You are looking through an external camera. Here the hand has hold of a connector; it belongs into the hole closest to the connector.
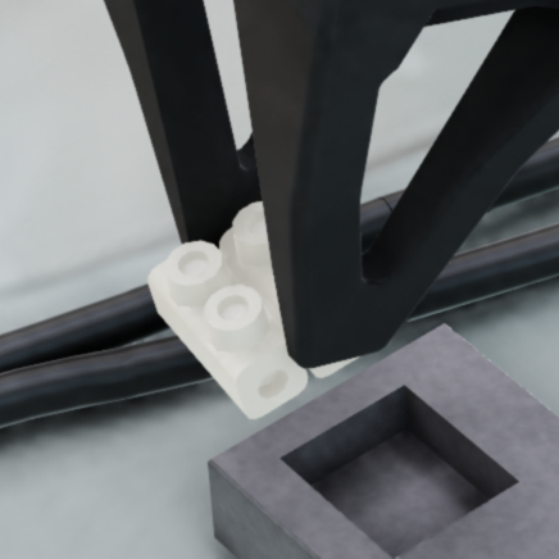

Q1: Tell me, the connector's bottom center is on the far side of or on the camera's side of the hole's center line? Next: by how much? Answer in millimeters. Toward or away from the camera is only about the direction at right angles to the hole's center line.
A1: 8.8 mm to the far side
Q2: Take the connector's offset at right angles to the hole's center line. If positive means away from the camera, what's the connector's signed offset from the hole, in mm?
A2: +8.8 mm
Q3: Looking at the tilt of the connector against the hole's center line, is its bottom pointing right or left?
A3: right
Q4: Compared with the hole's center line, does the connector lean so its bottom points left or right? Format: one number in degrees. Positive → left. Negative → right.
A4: -8.5
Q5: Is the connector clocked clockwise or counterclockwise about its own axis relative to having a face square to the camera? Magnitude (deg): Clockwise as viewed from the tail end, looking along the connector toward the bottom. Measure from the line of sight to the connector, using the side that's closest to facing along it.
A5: 18.5° counterclockwise
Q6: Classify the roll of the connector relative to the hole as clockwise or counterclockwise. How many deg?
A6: 6.8° clockwise
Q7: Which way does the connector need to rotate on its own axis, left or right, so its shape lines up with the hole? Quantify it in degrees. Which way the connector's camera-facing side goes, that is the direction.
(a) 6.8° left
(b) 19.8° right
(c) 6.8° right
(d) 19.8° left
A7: c
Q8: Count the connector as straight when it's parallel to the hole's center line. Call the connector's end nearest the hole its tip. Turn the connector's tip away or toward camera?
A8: toward
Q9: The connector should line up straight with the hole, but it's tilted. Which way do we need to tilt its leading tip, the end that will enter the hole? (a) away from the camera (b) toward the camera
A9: b
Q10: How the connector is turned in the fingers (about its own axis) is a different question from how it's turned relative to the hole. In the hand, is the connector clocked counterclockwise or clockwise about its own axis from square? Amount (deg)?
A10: 3.7° clockwise
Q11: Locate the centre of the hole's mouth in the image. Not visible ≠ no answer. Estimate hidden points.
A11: (399, 469)
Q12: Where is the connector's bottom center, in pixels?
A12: (268, 334)
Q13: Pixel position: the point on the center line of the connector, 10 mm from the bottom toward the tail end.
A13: (253, 286)
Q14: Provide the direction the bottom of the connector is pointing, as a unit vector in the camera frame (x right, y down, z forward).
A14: [0.19, 0.66, 0.72]
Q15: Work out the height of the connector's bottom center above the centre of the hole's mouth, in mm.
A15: 18.8
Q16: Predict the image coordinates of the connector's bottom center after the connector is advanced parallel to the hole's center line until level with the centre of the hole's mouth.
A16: (275, 431)
